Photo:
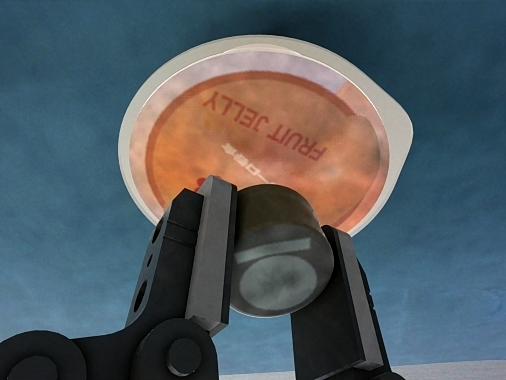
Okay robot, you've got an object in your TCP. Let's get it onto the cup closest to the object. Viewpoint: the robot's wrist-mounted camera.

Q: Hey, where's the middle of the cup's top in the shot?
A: (262, 177)

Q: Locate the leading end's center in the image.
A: (262, 232)

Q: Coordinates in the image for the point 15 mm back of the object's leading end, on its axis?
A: (273, 268)

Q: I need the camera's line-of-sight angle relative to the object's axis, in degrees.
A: 37°

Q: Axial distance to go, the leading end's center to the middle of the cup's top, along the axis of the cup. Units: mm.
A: 24.6 mm

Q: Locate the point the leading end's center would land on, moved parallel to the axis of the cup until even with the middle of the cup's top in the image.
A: (263, 176)

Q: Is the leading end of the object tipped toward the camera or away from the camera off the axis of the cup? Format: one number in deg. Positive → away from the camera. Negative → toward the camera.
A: +13

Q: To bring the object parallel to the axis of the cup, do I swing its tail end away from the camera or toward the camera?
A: Away

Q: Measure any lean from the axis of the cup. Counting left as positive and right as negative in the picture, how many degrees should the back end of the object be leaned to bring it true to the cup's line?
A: 11°

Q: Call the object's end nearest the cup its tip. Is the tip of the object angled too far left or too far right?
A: Too far left

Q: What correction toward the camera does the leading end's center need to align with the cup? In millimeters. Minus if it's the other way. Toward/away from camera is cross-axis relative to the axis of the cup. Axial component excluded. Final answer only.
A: -0.3
